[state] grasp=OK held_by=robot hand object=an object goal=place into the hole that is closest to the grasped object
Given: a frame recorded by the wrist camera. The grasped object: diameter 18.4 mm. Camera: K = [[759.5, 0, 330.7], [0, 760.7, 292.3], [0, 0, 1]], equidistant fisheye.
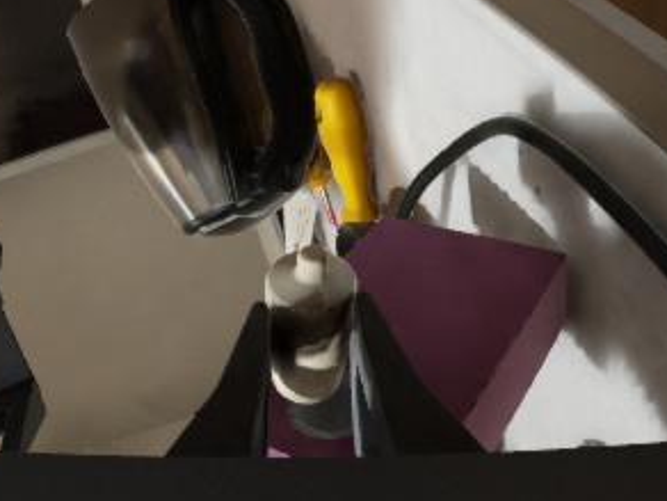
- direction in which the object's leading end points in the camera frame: [-0.06, 0.70, 0.71]
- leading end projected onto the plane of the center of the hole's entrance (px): (313, 404)

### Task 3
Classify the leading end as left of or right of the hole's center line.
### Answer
left
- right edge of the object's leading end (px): (340, 374)
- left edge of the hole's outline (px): (296, 411)
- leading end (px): (306, 378)

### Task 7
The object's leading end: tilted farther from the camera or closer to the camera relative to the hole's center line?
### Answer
farther

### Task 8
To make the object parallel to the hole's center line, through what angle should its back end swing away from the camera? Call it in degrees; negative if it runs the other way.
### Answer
10.3
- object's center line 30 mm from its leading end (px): (311, 285)

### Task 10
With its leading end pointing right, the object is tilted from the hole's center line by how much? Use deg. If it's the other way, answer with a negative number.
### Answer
-11.0
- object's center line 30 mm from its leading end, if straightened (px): (279, 274)
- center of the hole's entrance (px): (335, 401)
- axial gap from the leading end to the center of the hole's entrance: 8.9 mm
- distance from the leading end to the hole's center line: 5.3 mm
